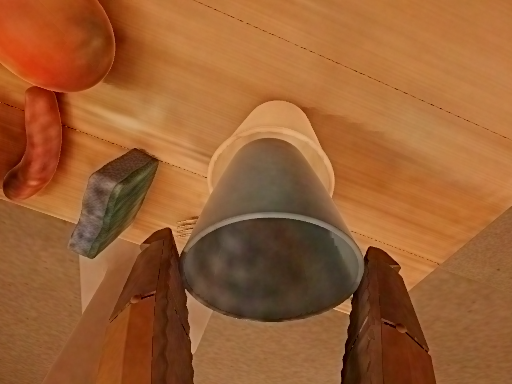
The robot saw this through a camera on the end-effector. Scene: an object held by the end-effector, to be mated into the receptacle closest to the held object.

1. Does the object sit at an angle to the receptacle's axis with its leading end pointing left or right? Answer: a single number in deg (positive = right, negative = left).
-6
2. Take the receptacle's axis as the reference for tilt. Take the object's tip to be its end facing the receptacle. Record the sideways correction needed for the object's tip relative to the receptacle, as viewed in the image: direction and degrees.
Right, 6°
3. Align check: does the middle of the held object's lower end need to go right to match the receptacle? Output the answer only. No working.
Yes
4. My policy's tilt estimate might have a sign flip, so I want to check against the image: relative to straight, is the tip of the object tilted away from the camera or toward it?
The tip is tilted toward the camera.
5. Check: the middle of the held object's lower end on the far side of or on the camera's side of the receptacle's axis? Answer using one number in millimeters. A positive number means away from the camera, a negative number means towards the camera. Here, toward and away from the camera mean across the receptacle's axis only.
-17.9
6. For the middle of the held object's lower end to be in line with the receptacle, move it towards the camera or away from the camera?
Away
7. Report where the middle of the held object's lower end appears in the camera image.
(268, 168)
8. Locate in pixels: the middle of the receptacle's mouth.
(269, 187)
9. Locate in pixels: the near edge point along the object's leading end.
(273, 136)
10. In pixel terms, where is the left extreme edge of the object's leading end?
(231, 165)
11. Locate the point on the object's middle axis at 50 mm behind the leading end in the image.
(269, 225)
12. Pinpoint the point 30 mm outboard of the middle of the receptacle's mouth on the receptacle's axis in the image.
(265, 215)
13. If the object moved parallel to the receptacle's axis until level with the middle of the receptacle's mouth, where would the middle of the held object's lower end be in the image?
(268, 165)
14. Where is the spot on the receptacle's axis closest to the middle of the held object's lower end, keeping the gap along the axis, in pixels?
(268, 191)
